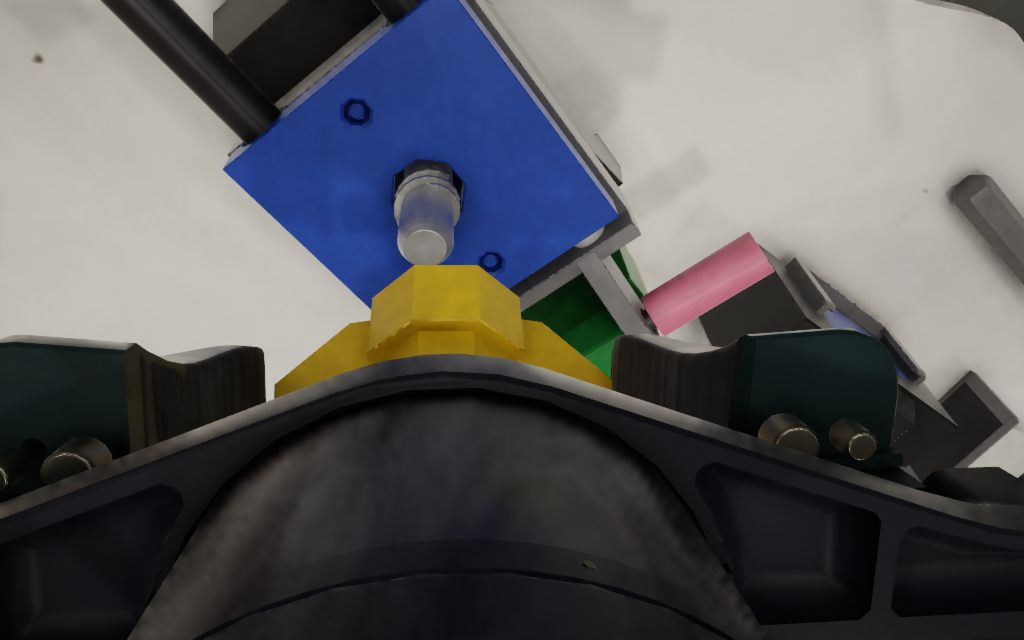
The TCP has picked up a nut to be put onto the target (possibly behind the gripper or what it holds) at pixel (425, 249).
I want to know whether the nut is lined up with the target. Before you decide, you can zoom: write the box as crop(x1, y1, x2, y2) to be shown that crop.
crop(290, 140, 580, 430)
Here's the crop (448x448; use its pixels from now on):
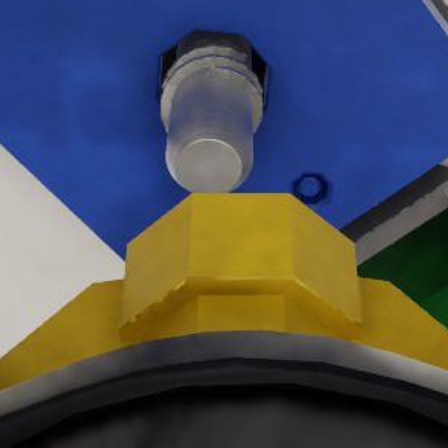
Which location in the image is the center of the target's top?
(209, 168)
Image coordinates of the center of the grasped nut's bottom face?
(241, 273)
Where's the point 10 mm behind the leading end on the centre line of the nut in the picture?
(242, 321)
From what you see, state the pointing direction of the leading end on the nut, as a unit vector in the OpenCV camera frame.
[-0.06, -0.71, 0.71]
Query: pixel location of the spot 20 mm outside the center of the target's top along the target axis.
(206, 228)
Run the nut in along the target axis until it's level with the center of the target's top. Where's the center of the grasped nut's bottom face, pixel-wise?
(241, 157)
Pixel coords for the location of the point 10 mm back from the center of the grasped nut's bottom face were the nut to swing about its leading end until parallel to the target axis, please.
(242, 312)
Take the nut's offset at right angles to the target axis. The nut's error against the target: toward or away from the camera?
Toward
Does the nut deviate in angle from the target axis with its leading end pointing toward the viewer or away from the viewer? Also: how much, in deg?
Toward, 9.9 degrees
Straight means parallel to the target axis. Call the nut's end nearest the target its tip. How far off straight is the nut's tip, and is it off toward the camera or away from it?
9.9°, toward the camera
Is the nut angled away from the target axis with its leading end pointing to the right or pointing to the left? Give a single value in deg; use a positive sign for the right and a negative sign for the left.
-0.3
